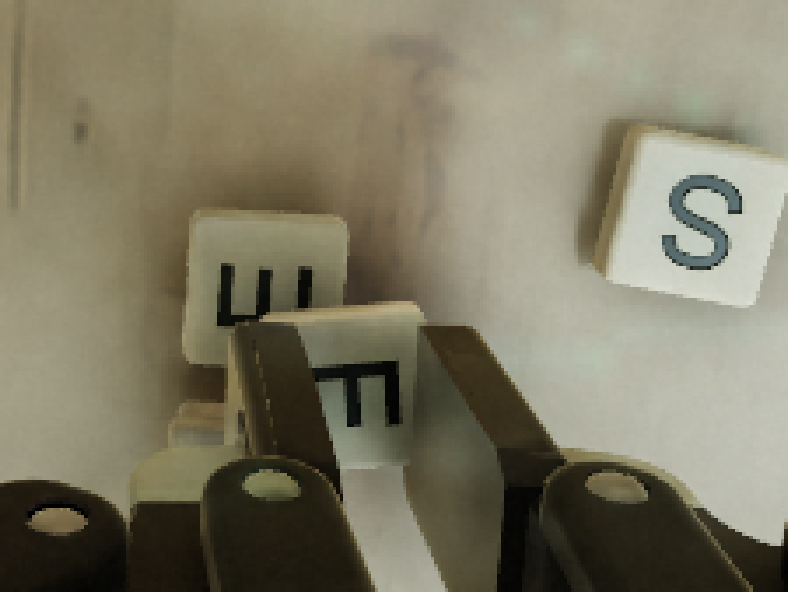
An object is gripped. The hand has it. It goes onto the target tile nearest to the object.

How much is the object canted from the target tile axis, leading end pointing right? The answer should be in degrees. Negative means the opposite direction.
-1
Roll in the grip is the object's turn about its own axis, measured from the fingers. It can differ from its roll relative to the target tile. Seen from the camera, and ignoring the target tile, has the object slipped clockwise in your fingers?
No
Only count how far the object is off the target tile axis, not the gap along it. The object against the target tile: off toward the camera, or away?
away
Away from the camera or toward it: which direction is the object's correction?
Toward the camera.
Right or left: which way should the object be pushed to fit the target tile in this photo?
It should be pushed to the left.
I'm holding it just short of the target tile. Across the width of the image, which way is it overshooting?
To the right.
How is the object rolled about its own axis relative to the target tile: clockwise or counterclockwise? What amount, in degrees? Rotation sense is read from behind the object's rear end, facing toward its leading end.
Counterclockwise, 8°
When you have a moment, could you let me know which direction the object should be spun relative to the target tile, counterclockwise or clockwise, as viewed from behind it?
Clockwise
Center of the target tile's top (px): (266, 295)
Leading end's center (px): (341, 382)
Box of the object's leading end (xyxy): [256, 298, 426, 463]
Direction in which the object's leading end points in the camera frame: [0.00, -0.19, 0.98]
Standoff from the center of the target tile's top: 5 mm
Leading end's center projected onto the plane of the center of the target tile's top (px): (336, 368)
